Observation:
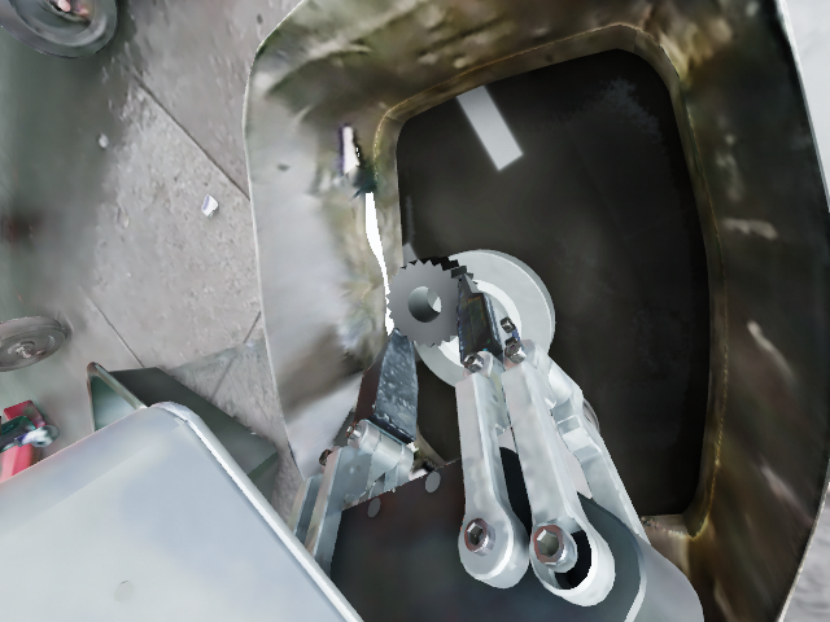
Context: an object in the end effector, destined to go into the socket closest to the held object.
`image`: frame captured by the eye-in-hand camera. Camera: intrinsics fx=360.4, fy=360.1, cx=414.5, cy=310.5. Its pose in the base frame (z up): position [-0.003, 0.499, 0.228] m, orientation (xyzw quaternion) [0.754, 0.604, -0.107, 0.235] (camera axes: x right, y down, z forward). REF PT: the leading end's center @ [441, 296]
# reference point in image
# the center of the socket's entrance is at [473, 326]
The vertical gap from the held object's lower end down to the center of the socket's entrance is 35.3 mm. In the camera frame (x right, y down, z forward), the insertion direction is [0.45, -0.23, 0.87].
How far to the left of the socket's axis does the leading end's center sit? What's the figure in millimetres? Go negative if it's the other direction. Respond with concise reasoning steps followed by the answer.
Leading end at [441, 296], socket at [473, 326]
Gap along the axis ≈ 35.3 mm
Pushed straight in, it lands at [465, 284]
Its miss has a component of 9.5 px left
Scale that way ≈ 1.69 px/mm
Offset = 9.5 / 1.69 = 5.6 mm
=> 5.6
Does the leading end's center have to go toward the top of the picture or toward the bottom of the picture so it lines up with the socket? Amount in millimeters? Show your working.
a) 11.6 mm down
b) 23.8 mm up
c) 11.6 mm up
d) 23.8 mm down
Leading end at [441, 296], socket at [473, 326]
Gap along the axis ≈ 35.3 mm
Pushed straight in, it lands at [465, 284]
Its miss has a component of 40.5 px toward the top of the picture
Scale that way ≈ 1.7 px/mm
Offset = 40.5 / 1.7 = 23.8 mm
=> d
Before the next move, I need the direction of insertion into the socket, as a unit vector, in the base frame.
[0.00, 0.00, -1.00]
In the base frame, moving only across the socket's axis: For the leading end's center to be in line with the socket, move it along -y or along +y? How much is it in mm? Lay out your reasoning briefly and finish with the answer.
Move right ≈ 5.7 mm, along [0.28, 0.96, 0.00]
Move toward the bottom of the picture ≈ 23.9 mm, along [0.96, -0.28, 0.00]
y: 5.7 × 0.96 + 23.9 × -0.28 = -1.2 mm
=> -y, 1.2 mm
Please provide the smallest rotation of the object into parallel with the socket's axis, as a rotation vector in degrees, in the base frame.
[1, 1, 0]
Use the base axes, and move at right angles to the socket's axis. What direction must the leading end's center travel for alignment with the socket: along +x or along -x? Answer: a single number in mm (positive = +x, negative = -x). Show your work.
Move right ≈ 5.7 mm, along [0.28, 0.96, 0.00]
Move toward the bottom of the picture ≈ 23.9 mm, along [0.96, -0.28, 0.00]
x: 5.7 × 0.28 + 23.9 × 0.96 = 24.5 mm
=> 24.5
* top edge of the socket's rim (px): [475, 289]
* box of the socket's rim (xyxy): [438, 289, 511, 361]
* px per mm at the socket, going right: 1.7
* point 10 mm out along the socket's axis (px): [467, 330]
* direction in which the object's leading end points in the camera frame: [0.44, -0.21, 0.87]
